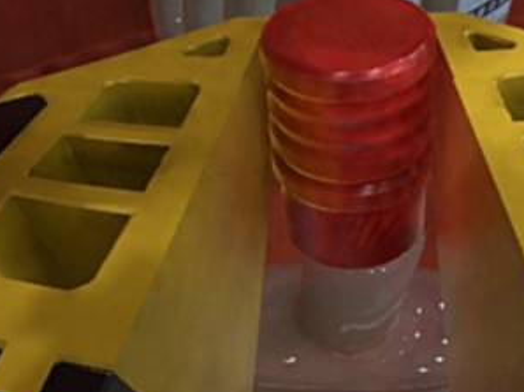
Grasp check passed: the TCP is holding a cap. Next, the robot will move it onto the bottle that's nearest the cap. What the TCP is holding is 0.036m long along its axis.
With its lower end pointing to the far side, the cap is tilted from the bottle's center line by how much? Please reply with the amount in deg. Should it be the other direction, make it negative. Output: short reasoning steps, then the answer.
Lower end at (355, 221)
30 mm back along its center line: (349, 67)
If it were straight, that would be at (380, 93)
The difference has a component of 23.9 px to the far side
At about 5.46 px/mm, that's 23.9 / 5.46 = 4.4 mm
Its top leans asin(4.4 / 30) = 8° that way, so its lower end points to the near side
=> -8
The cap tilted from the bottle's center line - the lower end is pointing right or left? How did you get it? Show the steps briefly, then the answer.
Lower end at (355, 221)
30 mm back along its center line: (349, 67)
If it were straight, that would be at (380, 93)
The difference has a component of 37.0 px left
At about 7.9 px/mm, that's 37.0 / 7.9 = 4.7 mm
Its top leans asin(4.7 / 30) = 9° that way, so its lower end points right
=> Right
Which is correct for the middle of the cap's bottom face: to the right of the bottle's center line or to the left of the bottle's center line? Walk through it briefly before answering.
Lower end at (355, 221), bottle at (366, 232)
Gap along the axis ≈ 3.6 mm
Pushed straight on, it lands at (352, 233)
Its miss has a component of 13.8 px left
Scale that way ≈ 6.38 px/mm
Offset = 13.8 / 6.38 = 2.2 mm
=> Left
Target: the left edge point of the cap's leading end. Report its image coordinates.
(288, 214)
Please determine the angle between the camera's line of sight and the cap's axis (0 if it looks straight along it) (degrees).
43
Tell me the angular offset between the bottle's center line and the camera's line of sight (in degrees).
32
